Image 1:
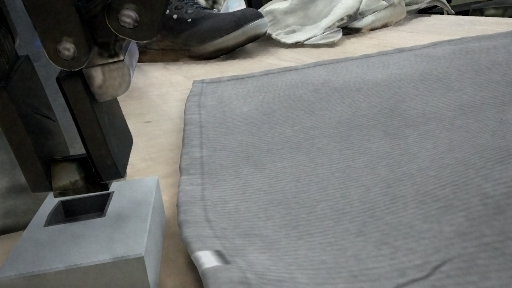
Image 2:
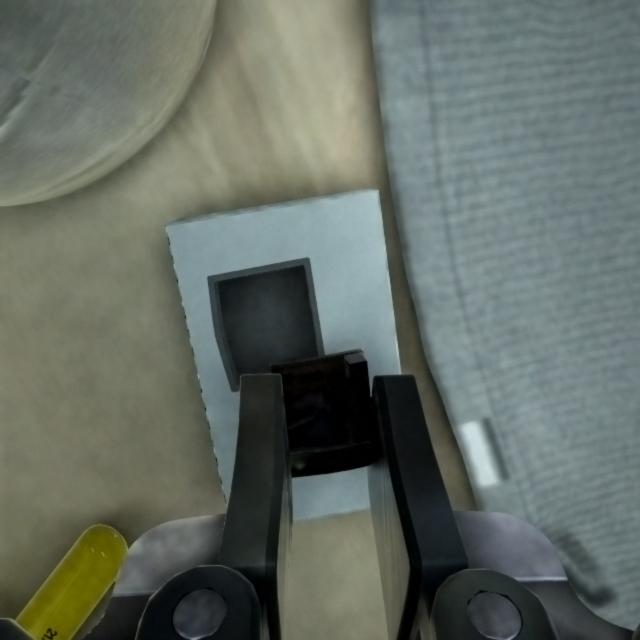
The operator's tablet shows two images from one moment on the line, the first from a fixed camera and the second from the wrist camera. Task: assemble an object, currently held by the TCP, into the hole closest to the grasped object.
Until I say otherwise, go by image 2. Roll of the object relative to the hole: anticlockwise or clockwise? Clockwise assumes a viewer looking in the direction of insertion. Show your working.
Across its leading end, its midline runs from [273, 415] to [367, 401]
Matched to the hole, that would run from [274, 416] to [367, 399]
So it's rolled about 2° clockwise
Answer: Clockwise
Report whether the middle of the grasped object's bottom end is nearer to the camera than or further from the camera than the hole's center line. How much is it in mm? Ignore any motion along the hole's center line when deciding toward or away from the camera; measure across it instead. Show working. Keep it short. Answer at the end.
Image 2: leading end at [320, 408], hole at [267, 326]
Image 1: leading end at [87, 183], hole at [79, 208]
Let g be the gap along the axis, d the offset away from image 2's camera, and s the offset to the right in image 2
s ≈ 8.6 mm
In image 2 it looks 14.5 mm out along the axis: 0.25 g + 0.96 d - 0.15 s = 14.5
In image 1 it looks 7.0 mm out along the axis: 0.94 g - 0.31 d - 0.1 s = 7.0
Solving: g = 12.7 mm, d = 13.1 mm
Answer: 13.1 mm further
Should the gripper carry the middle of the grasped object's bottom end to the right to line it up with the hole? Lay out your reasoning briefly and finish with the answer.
Leading end at [320, 408], hole at [267, 326]
Gap along the axis ≈ 12.7 mm
Pushed straight in, it lands at [315, 384]
Its miss has a component of 42.5 px to the right
Scale that way ≈ 4.92 px/mm
Offset = 42.5 / 4.92 = 8.6 mm
Answer: No
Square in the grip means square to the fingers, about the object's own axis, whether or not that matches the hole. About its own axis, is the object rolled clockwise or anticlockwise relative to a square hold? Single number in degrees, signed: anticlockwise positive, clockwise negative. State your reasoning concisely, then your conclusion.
Across its leading end, its midline runs from [273, 415] to [367, 401]
Square in the fingers, that would run from [273, 410] to [367, 405]
So it's rolled about 6° anticlockwise
Answer: +6
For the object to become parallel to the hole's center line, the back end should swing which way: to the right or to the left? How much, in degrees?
1 deg left
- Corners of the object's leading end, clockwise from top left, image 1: [67, 176], [119, 169], [109, 191], [51, 199]
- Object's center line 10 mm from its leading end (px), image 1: [81, 153]
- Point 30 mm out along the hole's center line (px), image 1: [59, 125]
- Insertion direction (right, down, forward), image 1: [0.13, 0.95, 0.28]
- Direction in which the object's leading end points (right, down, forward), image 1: [0.12, 0.95, 0.28]
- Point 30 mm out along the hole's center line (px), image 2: [264, 376]
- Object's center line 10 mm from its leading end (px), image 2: [326, 430]
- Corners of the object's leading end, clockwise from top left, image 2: [265, 361], [361, 347], [372, 452], [281, 466]
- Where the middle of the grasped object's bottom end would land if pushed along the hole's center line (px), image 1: [95, 220]
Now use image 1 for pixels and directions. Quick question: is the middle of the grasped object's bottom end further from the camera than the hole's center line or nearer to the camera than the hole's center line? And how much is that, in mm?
15.2 mm nearer
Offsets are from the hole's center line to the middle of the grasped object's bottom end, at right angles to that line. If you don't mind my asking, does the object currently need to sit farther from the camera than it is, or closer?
farther
